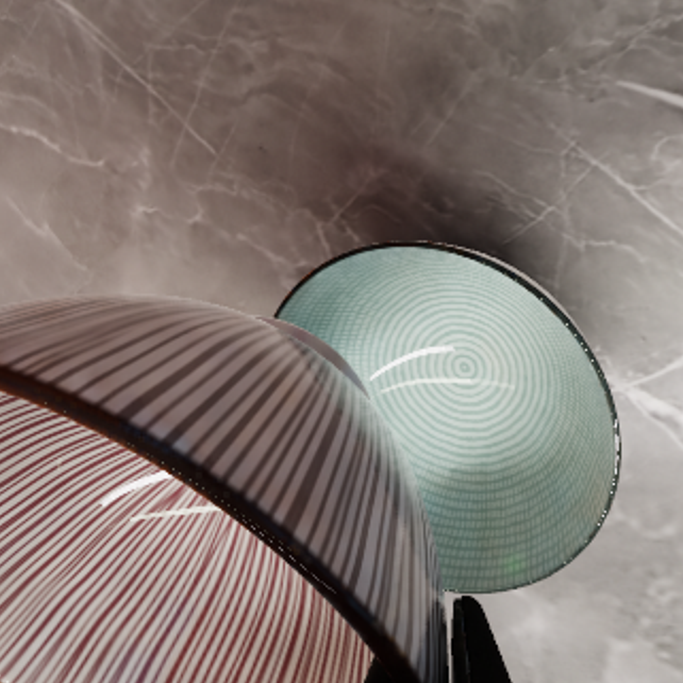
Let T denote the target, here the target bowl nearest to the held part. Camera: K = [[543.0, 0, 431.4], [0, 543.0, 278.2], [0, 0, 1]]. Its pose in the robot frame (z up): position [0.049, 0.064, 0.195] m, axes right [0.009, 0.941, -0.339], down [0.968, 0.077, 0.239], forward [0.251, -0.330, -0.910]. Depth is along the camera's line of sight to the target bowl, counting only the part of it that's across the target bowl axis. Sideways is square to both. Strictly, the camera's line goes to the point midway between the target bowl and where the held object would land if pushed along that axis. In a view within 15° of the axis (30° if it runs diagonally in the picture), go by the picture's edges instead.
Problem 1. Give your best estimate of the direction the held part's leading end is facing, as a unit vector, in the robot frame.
[-0.25, -0.05, -0.97]

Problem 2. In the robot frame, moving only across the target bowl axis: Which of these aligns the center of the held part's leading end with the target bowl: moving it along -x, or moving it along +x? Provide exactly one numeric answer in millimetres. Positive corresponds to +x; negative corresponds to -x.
21.2

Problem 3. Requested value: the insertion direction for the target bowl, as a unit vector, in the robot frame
[0.00, 0.00, -1.00]

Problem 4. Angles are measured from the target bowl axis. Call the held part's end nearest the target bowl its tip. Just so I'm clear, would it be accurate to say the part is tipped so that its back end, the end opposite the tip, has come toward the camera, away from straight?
No

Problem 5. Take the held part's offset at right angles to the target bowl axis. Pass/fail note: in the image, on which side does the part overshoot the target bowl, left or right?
Left

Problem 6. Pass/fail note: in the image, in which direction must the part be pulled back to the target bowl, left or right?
Right

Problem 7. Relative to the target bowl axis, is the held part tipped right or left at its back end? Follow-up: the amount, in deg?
right, 12 degrees

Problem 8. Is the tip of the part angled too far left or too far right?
Too far left
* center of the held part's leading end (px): (284, 396)
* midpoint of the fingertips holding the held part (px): (431, 633)
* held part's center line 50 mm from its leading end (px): (139, 586)
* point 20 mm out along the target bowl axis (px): (393, 466)
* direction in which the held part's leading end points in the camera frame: [0.28, -0.48, 0.83]
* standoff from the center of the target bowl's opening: 30.5 mm
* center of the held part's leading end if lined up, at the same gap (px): (375, 490)
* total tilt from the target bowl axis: 15 degrees
